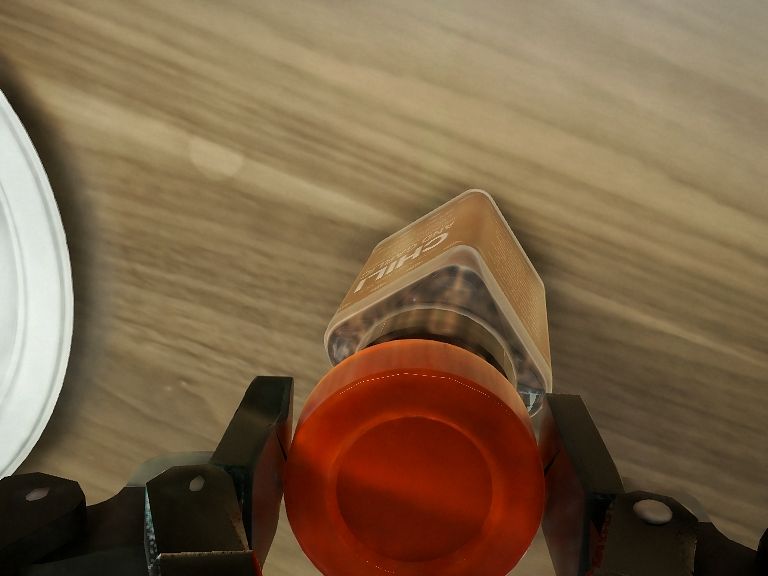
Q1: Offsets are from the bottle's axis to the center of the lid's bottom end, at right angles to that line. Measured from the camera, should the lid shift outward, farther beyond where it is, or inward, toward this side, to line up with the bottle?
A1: Outward
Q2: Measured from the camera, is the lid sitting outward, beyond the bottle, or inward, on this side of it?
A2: Inward
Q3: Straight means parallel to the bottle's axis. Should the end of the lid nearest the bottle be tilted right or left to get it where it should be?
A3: right
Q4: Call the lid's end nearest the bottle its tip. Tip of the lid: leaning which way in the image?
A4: Left
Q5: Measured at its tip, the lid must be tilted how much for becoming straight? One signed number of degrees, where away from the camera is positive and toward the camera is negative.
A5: -6°
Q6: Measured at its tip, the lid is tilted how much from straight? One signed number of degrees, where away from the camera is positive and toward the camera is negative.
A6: +6°
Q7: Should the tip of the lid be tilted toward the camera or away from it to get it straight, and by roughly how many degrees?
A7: Toward the camera, 6°
